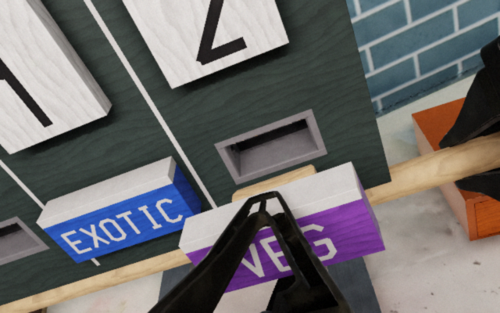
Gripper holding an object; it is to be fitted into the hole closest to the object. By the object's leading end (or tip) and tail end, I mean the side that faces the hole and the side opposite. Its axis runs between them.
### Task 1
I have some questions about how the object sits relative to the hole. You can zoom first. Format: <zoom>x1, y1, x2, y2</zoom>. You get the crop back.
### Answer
<zoom>200, 110, 380, 290</zoom>
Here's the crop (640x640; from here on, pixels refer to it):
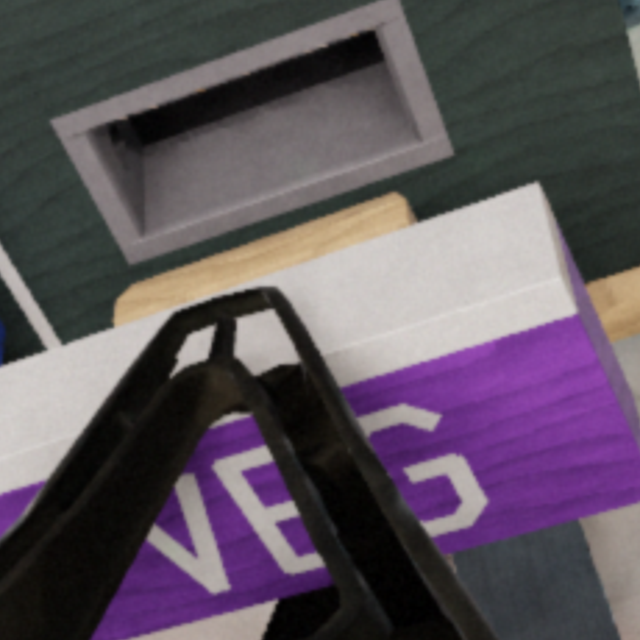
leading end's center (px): (284, 280)
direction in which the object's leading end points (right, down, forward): [0.06, -0.58, 0.81]
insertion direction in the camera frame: [-0.04, -0.58, 0.82]
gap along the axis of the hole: 21.7 mm
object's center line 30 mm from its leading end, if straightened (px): (311, 450)
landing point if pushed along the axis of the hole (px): (269, 182)
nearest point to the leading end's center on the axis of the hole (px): (268, 233)
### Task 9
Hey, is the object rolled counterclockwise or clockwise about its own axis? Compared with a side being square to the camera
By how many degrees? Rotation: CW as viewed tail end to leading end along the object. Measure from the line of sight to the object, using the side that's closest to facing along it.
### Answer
counterclockwise, 24°
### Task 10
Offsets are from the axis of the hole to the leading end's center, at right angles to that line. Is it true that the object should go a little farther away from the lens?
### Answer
No
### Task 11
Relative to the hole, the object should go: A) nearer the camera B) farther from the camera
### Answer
A
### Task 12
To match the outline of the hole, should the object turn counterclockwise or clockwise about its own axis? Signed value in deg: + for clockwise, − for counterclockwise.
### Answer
5
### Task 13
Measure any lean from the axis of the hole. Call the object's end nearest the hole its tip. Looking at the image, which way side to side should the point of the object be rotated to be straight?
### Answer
Left
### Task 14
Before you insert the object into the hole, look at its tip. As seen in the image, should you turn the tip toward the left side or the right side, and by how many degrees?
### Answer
The left side, 6 degrees
